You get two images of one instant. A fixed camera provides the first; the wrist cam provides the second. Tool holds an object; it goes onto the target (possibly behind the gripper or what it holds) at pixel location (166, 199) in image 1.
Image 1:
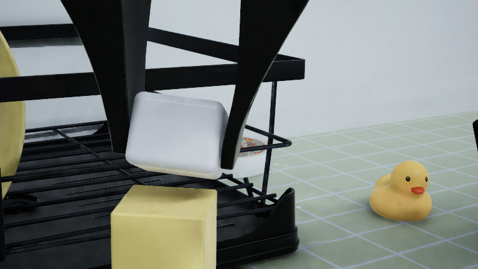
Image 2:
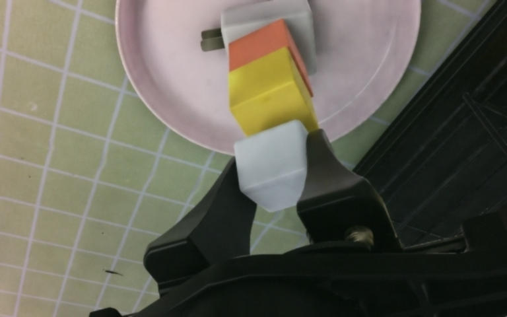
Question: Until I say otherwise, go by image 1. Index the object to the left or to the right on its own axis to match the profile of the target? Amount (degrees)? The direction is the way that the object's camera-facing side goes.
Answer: 1° left
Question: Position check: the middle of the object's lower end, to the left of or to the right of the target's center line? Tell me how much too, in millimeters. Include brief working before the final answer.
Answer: Leading end at (175, 172), target at (166, 199)
Gap along the axis ≈ 9.2 mm
Pushed straight on, it lands at (175, 195)
Its miss has a component of 8.8 px to the right
Scale that way ≈ 2.65 px/mm
Offset = 8.8 / 2.65 = 3.3 mm
=> 3.3 mm right
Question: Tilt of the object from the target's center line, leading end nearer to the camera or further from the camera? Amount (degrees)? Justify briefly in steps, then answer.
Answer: If it were straight, the object would be seen about 73° from end-on
It's seen about 93° from end-on
Its back end leans 93 - 73 = 20° further from the camera, so its leading end points nearer to the camera
=> 20° nearer
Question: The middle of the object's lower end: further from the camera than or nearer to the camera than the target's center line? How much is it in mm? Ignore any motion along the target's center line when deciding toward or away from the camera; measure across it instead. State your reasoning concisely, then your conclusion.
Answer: Image 1: leading end at (175, 172), target at (166, 199)
Image 2: leading end at (278, 143), target at (276, 121)
Let g be the gap along the axis, d the offset away from image 1's camera, and s the offset to the right in image 1
s ≈ 3.3 mm
In image 1 it looks 10.4 mm out along the axis: 0.95 g + 0.32 d = 10.4
In image 2 it looks 10.3 mm out along the axis: 0.59 g + 0.71 d + 0.38 s = 10.3
Solving: g = 9.2 mm, d = 5.1 mm
=> 5.1 mm further
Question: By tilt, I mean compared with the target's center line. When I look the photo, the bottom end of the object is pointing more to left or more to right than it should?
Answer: left
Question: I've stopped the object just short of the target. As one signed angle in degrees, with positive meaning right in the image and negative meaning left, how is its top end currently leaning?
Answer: 8°
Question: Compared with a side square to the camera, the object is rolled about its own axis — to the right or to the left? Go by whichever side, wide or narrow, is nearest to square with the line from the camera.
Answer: left
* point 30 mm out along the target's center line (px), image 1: (166, 121)
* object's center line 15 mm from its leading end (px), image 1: (180, 133)
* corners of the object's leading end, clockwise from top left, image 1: (124, 162), (212, 174), (221, 180), (142, 170)
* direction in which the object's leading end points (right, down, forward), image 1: [-0.13, 0.98, -0.12]
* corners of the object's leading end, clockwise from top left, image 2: (232, 139), (298, 116), (320, 147), (261, 166)
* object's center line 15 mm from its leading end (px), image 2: (283, 171)
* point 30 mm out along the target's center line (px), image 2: (282, 162)
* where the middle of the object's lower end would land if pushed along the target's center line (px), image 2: (276, 131)
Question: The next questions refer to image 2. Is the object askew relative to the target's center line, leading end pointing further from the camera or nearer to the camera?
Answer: nearer
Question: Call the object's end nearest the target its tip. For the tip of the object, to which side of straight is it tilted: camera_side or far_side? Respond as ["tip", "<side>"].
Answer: ["tip", "camera_side"]
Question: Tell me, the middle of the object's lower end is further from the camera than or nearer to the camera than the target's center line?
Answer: further
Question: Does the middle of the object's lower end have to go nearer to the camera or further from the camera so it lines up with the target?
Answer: nearer
